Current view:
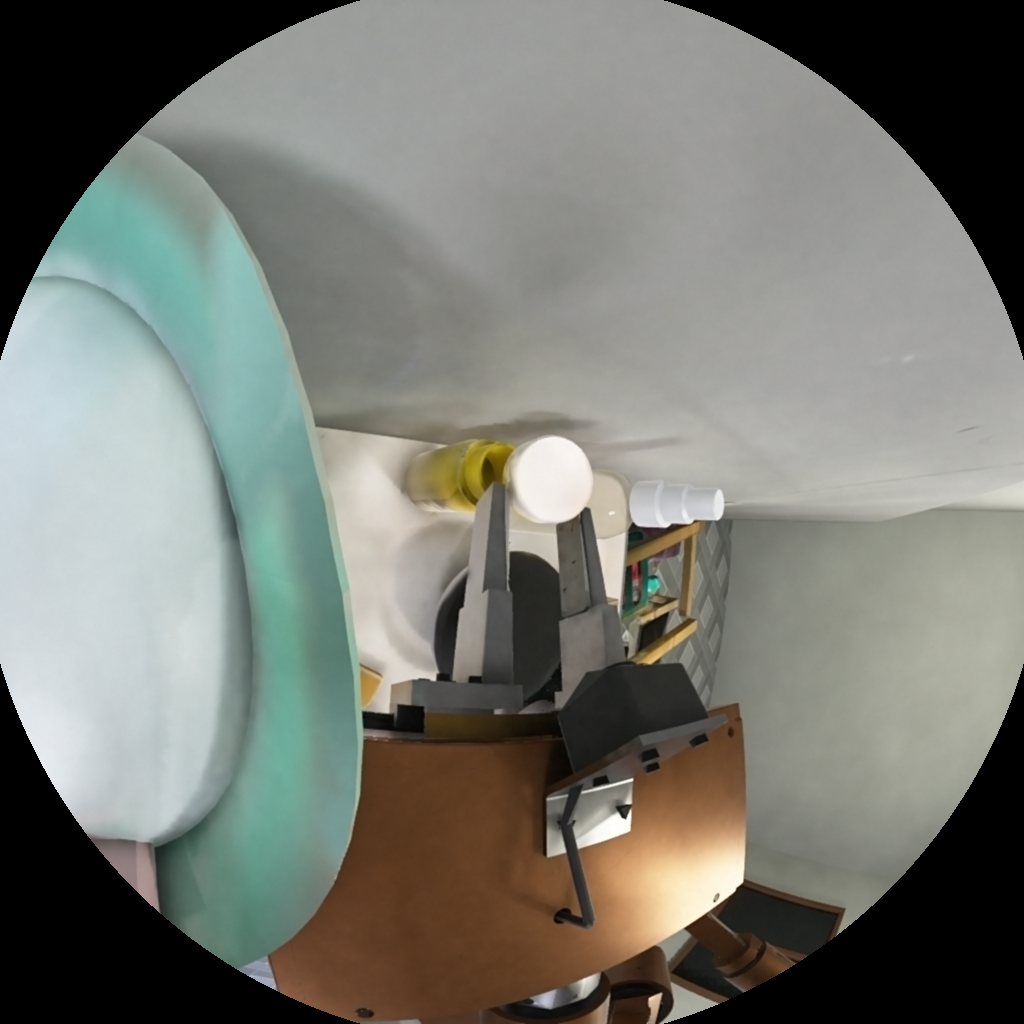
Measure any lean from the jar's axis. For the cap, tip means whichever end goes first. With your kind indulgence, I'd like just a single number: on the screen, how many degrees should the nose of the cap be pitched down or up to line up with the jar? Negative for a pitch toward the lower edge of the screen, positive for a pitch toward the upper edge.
+3°

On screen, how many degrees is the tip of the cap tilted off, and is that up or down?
3°, down

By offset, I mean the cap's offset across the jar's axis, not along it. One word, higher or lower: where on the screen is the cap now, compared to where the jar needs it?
lower

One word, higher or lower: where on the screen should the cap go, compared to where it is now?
higher

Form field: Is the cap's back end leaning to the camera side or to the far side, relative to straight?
The back end leans 19° to the camera side.

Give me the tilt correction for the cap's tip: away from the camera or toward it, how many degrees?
Toward the camera, 19°

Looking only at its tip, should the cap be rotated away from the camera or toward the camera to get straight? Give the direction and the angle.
Toward the camera, 19°
